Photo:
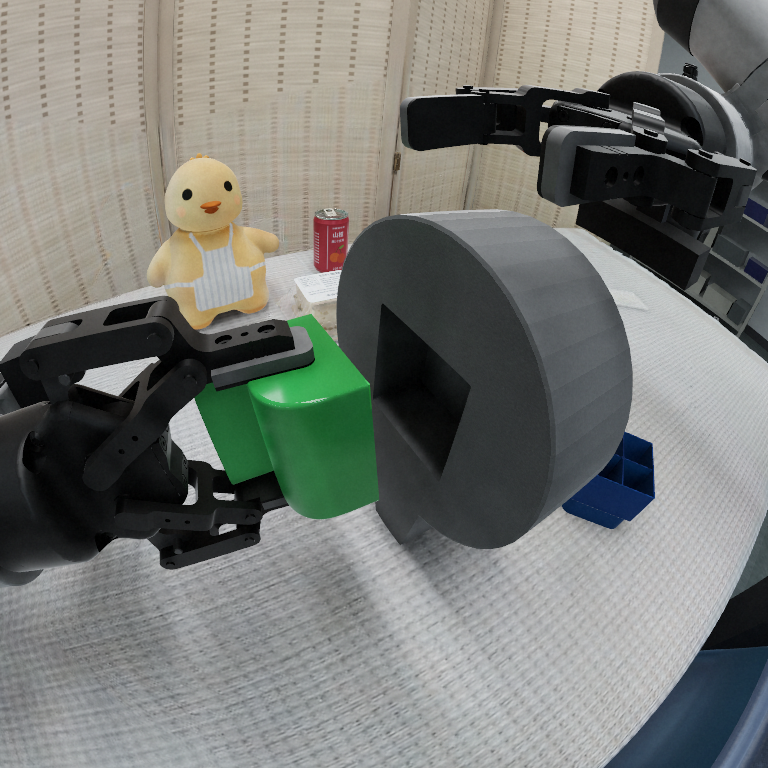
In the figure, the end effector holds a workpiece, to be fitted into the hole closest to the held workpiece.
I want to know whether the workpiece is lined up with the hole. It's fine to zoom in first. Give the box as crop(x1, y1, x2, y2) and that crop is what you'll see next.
crop(130, 70, 590, 530)
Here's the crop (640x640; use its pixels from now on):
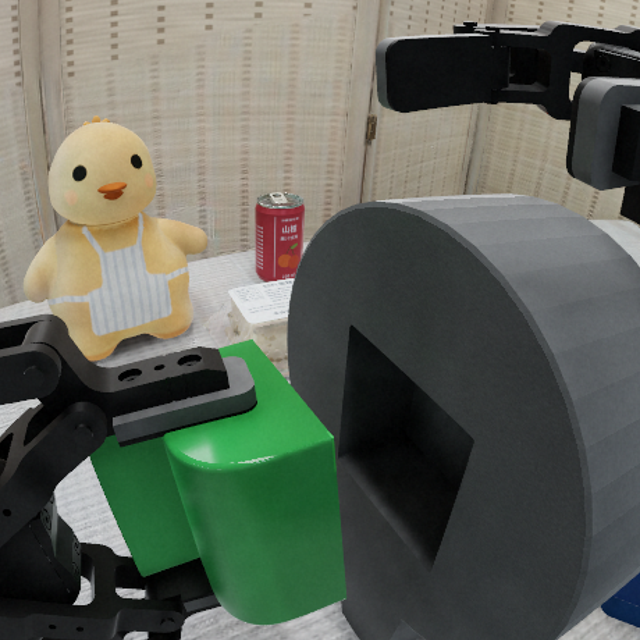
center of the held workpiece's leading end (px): (296, 466)
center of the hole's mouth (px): (391, 451)
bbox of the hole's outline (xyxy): [337, 323, 475, 574]
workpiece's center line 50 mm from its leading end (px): (143, 518)
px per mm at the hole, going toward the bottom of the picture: 3.0
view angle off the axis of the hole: 61°
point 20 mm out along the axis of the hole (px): (340, 470)
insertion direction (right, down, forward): [0.85, -0.30, 0.43]
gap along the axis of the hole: 33.7 mm
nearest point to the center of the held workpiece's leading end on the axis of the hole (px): (302, 484)
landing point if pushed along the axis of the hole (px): (385, 434)
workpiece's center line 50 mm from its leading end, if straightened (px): (143, 521)
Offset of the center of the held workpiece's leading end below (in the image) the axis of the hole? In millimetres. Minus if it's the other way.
-6.1
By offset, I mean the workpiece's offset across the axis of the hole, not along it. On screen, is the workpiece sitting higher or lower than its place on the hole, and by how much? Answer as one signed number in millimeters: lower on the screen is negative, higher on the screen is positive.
+6.1 mm
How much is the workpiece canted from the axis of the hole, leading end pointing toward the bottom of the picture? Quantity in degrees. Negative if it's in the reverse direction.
1
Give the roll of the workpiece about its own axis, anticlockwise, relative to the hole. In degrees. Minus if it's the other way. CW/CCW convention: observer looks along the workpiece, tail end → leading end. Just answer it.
9
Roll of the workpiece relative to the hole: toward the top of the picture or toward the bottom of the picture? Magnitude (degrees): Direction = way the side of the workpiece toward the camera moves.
up, 9°
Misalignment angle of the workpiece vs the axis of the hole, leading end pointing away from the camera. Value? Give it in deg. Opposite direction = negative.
-5
